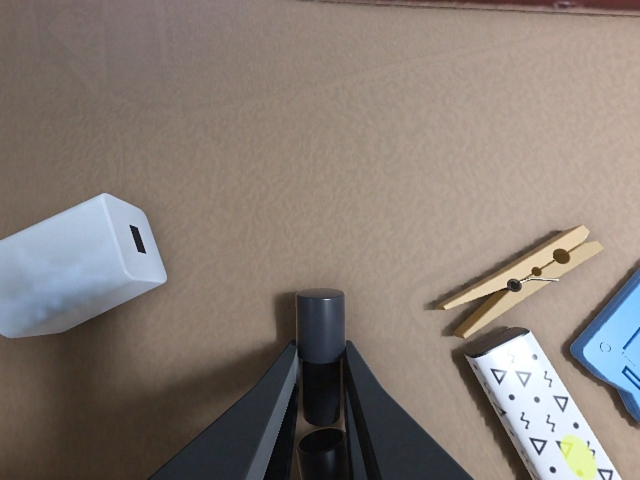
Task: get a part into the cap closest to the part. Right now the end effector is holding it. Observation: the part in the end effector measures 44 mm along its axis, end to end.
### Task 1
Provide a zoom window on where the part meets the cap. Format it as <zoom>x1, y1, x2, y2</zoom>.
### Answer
<zoom>160, 230, 410, 480</zoom>
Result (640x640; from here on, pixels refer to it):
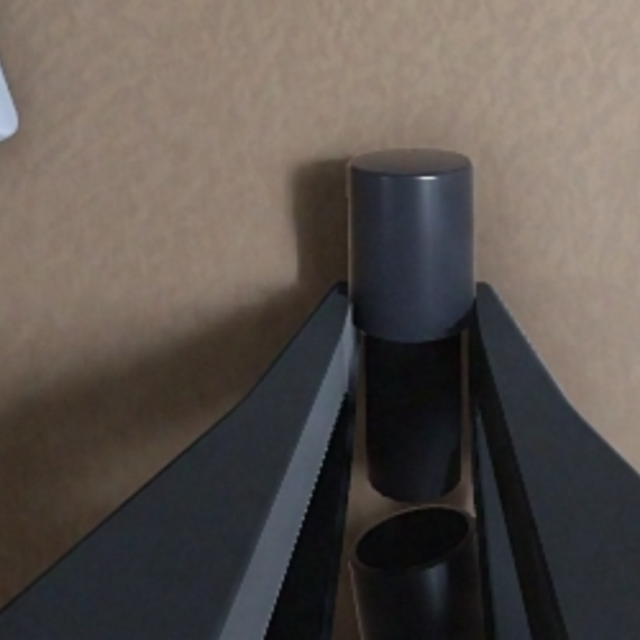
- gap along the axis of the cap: 6.9 mm
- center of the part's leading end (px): (414, 469)
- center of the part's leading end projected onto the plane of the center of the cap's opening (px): (424, 524)
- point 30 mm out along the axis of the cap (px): (370, 303)
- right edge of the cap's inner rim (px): (468, 521)

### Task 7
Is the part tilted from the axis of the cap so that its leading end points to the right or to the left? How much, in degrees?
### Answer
9 deg left

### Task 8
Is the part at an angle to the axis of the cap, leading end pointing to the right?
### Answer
no
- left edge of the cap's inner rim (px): (355, 551)
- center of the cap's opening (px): (412, 536)

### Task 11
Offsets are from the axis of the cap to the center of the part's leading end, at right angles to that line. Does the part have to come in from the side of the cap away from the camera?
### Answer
Yes

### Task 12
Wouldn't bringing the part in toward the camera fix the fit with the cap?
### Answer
Yes

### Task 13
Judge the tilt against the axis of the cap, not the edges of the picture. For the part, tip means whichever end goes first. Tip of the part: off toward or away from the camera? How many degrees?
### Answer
Away, 15°

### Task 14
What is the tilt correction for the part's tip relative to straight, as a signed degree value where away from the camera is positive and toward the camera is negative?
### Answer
-15°
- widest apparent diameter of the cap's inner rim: 117 px
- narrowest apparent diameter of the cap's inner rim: 55 px
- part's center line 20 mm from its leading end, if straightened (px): (386, 319)
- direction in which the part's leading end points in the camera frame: [0.01, 1.00, 0.02]
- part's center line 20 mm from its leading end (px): (412, 327)
